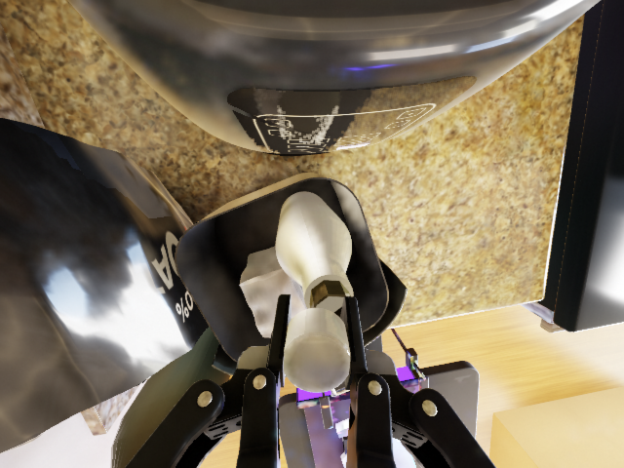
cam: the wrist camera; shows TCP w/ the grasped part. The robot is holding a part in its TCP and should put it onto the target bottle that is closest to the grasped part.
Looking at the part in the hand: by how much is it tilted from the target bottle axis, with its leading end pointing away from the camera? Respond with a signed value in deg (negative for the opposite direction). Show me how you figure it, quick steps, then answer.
If it were straight, the part would be seen about 39° from end-on
It's seen about 34° from end-on
Its tail end leans 39 - 34 = 5° toward the camera, so its leading end points away from the camera
Answer: 5

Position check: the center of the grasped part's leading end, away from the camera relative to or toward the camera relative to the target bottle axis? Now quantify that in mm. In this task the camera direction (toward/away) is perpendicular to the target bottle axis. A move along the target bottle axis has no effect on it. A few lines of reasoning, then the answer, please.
Leading end at (316, 336), target bottle at (333, 313)
Gap along the axis ≈ 13.3 mm
Pushed straight on, it lands at (313, 320)
Its miss has a component of 1.5 px away from the camera
Scale that way ≈ 1.56 px/mm
Offset = 1.5 / 1.56 = 1.0 mm
Answer: away, 1.0 mm

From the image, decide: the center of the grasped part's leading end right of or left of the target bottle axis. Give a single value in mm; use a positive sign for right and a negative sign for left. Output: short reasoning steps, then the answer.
Leading end at (316, 336), target bottle at (333, 313)
Gap along the axis ≈ 13.3 mm
Pushed straight on, it lands at (313, 320)
Its miss has a component of 20.9 px left
Scale that way ≈ 1.81 px/mm
Offset = 20.9 / 1.81 = 11.5 mm
Answer: -11.5
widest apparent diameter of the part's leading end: 61 px
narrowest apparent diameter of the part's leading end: 55 px
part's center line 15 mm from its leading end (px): (316, 356)
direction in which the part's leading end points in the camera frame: [0.02, -0.20, 0.98]
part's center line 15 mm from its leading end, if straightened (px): (320, 358)
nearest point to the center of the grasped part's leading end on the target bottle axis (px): (338, 329)
